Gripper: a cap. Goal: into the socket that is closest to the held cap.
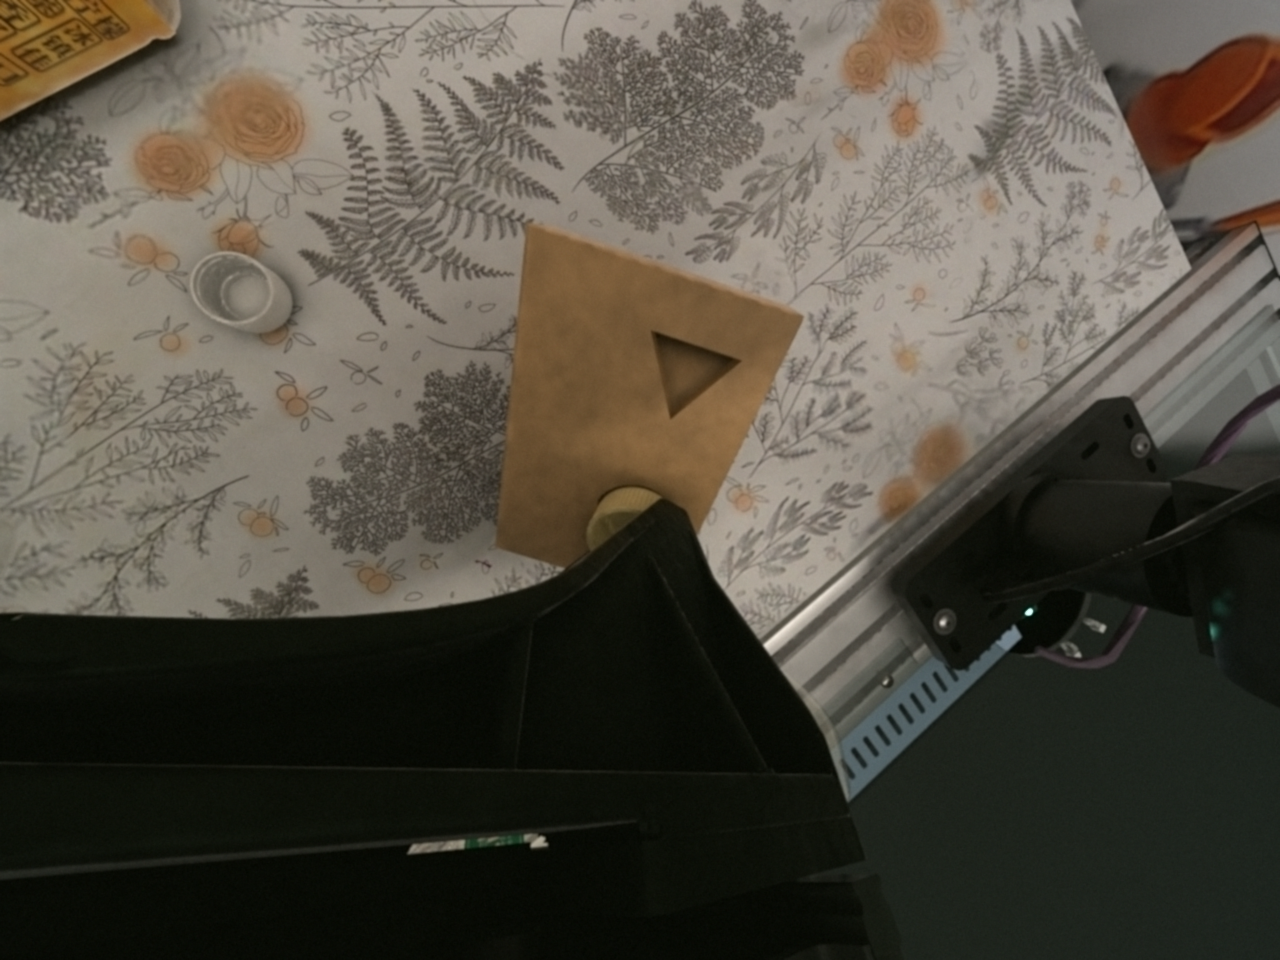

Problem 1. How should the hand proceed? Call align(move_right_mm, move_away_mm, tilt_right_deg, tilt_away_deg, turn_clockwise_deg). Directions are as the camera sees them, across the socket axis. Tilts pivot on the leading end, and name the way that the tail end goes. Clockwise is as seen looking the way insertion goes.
align(-1.1, 4.1, 3, -2, 0)

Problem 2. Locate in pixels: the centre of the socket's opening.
(634, 520)

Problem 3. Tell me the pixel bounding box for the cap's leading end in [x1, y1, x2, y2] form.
[598, 485, 677, 549]

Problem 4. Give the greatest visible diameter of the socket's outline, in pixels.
84 px

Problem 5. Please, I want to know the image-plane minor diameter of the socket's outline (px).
66 px

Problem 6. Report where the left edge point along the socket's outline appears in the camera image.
(593, 511)

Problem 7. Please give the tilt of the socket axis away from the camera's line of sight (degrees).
39 degrees

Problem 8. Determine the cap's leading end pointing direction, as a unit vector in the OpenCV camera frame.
[0.18, -0.54, 0.82]

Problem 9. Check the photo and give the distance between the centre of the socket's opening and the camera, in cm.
14.5 cm

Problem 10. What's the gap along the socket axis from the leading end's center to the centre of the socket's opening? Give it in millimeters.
4.0 mm

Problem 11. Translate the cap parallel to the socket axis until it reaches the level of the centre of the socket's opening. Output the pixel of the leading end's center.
(638, 512)
